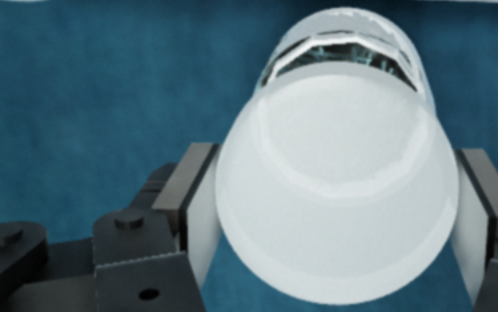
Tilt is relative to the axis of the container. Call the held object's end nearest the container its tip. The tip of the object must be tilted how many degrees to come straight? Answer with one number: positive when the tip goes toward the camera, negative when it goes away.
+3°
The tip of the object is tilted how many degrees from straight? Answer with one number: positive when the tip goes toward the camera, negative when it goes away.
-3°
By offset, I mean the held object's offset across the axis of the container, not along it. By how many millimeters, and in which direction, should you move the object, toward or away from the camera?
3.1 mm toward the camera
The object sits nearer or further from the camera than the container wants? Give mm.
Further, 3.1 mm.
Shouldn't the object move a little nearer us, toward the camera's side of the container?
Yes
